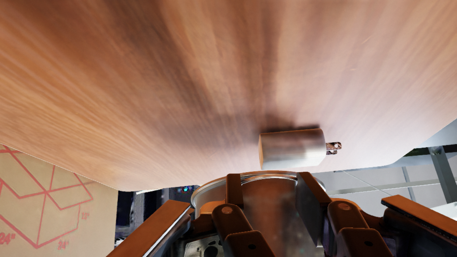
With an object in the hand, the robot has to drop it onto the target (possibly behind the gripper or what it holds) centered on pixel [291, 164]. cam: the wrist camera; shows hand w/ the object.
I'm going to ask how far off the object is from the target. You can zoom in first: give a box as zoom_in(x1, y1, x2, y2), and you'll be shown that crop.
zoom_in(120, 7, 370, 257)
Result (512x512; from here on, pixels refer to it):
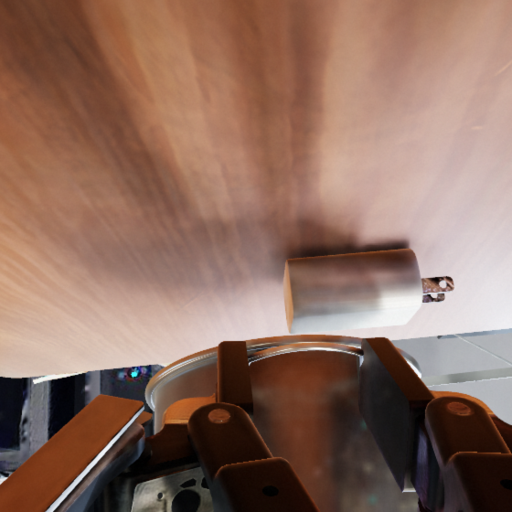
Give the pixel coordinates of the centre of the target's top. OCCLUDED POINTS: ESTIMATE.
(352, 321)
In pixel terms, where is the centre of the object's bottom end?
(281, 387)
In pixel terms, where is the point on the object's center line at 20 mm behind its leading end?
(287, 445)
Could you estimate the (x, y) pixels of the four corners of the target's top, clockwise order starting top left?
(292, 316), (424, 304), (405, 326), (288, 336)
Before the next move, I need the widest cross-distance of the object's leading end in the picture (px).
276 px
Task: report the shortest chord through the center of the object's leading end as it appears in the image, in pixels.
90 px
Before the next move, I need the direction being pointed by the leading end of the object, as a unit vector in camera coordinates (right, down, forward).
[-0.05, -0.86, 0.51]
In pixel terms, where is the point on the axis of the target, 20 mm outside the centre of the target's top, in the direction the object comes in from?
(360, 373)
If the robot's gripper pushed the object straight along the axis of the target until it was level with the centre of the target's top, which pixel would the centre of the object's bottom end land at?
(274, 321)
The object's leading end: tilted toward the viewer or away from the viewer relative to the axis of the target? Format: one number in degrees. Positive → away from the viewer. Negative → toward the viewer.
9
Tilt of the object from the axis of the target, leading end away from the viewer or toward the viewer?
Away
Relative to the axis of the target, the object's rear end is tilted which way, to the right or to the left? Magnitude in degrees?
0 deg
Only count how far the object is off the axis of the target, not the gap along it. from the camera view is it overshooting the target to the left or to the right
to the left
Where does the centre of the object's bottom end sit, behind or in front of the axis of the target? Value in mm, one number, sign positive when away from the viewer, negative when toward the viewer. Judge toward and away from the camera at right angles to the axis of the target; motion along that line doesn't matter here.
-14
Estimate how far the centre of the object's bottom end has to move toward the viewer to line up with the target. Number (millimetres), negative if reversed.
-14
